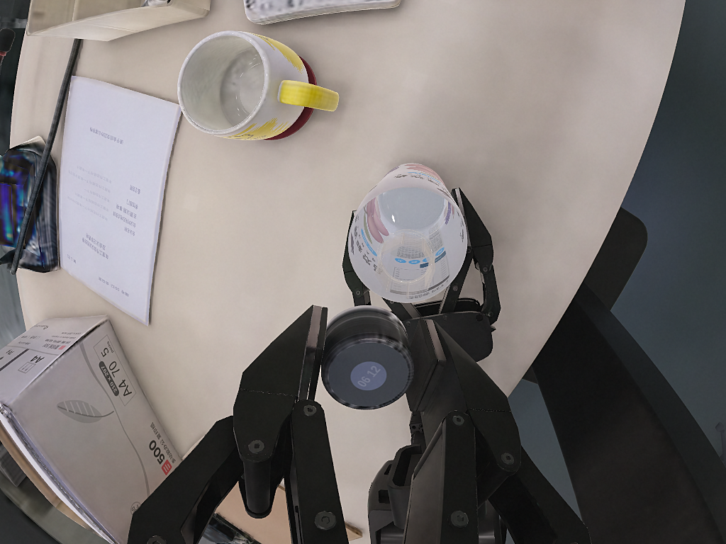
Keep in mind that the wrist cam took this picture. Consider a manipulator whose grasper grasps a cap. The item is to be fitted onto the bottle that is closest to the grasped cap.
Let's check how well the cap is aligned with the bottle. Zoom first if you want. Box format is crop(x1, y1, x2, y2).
crop(280, 220, 500, 440)
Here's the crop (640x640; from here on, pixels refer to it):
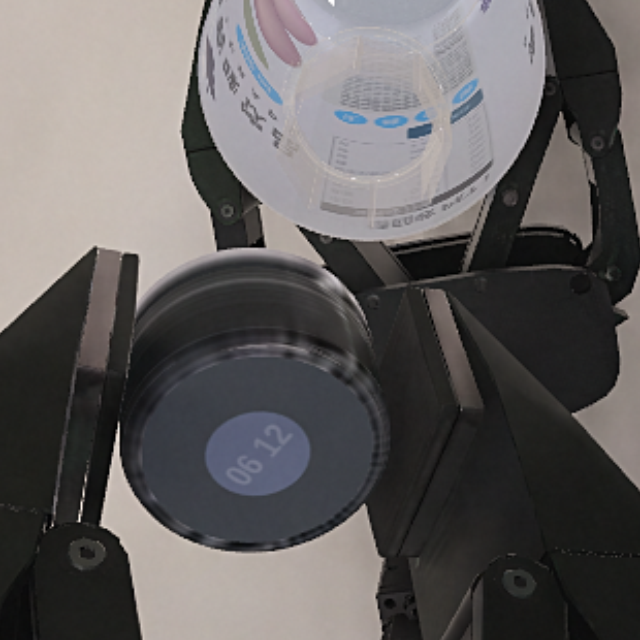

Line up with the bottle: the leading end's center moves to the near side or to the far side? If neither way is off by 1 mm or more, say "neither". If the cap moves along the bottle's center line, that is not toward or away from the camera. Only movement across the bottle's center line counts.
Near side

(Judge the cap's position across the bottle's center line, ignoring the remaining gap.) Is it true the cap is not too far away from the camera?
No

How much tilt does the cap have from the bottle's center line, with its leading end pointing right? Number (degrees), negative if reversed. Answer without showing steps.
-12

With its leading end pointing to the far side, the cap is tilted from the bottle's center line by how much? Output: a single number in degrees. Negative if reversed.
5

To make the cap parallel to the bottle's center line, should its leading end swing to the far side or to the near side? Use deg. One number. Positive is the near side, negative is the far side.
5

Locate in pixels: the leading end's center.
(245, 361)

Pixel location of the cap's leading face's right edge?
(368, 373)

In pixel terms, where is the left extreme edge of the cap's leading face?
(118, 347)

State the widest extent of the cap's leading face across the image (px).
253 px

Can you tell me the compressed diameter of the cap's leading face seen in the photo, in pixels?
215 px

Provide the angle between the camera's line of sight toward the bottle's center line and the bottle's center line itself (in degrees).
22 deg

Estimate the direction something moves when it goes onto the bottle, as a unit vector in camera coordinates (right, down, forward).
[0.15, -0.38, 0.91]

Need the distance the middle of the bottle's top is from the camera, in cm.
15.7 cm

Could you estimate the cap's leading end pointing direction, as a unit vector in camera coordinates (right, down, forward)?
[-0.07, -0.33, 0.94]

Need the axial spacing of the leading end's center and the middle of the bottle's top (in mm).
36.1 mm

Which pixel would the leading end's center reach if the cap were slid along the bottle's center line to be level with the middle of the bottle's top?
(280, 232)

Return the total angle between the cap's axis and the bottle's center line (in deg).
13 deg
